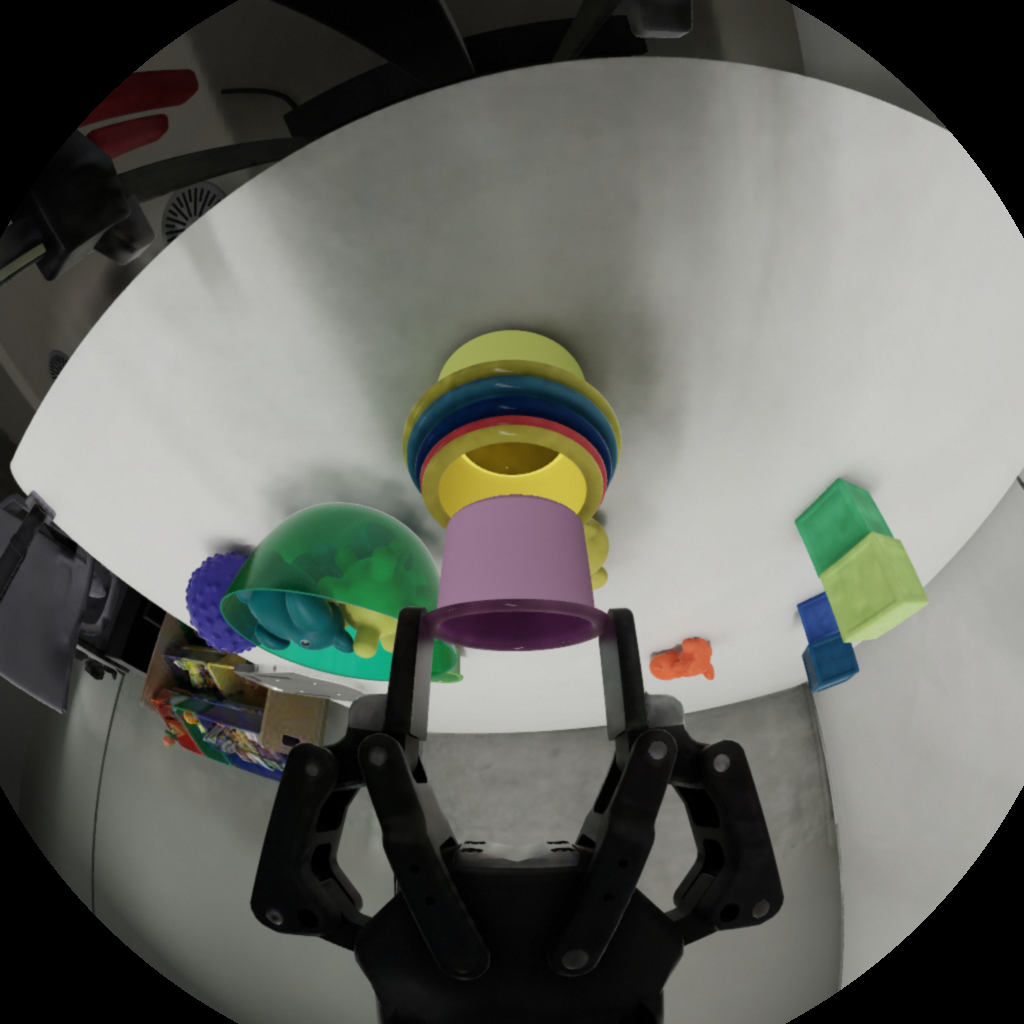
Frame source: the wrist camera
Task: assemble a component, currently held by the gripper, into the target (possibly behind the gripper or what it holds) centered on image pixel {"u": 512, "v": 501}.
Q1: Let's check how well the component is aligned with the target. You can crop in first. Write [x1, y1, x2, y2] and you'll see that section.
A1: [340, 390, 700, 750]
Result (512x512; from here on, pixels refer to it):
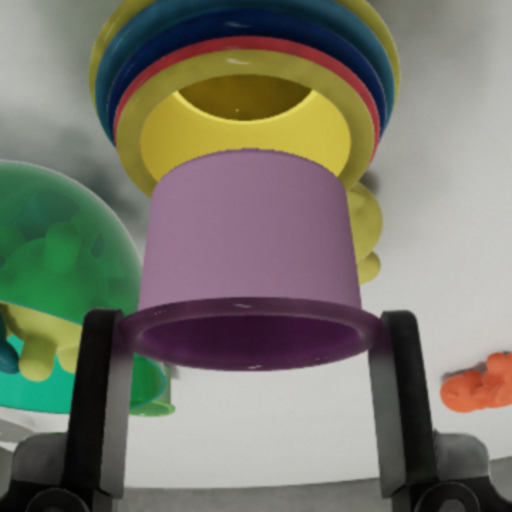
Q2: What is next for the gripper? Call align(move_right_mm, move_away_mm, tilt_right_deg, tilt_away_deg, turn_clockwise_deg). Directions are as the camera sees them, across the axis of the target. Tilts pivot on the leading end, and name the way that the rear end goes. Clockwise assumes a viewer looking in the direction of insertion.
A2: align(-0.8, -4.3, 0, -8, 0)
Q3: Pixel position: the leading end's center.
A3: (249, 195)
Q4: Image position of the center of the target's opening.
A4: (245, 158)
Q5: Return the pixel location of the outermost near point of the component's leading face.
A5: (248, 143)
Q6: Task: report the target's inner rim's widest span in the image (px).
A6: 217
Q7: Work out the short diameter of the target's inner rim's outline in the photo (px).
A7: 143
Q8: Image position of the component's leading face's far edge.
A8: (249, 234)
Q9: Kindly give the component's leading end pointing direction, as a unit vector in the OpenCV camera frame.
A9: [0.00, -0.86, 0.51]
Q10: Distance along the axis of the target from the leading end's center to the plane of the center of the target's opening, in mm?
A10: 9 mm
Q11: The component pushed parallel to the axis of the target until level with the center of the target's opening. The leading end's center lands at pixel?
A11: (248, 168)
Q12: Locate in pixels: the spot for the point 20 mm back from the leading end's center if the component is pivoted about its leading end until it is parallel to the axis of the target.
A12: (249, 265)
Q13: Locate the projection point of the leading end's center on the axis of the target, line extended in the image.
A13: (245, 184)
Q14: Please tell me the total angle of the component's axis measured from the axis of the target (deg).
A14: 8.1
